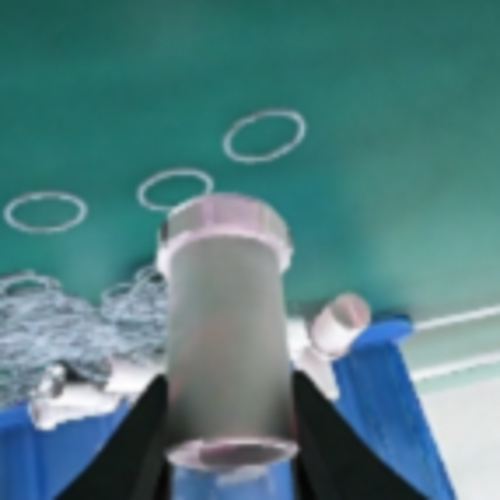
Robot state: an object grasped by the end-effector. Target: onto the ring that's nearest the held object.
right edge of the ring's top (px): x=306, y=126

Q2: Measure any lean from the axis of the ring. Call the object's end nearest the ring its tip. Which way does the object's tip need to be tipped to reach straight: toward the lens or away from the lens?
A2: Toward the lens, by 10°.

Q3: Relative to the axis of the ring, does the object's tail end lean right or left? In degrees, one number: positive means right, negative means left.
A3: -8

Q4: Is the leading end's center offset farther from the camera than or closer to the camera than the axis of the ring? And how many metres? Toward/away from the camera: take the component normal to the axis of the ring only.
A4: closer, 0.0177 m
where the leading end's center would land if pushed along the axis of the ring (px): x=196, y=118
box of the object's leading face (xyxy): [164, 190, 279, 254]
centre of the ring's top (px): x=264, y=138
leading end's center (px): x=222, y=225
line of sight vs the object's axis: 56°
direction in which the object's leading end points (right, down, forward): [-0.04, -0.83, 0.56]
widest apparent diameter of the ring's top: 86 px
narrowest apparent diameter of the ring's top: 46 px
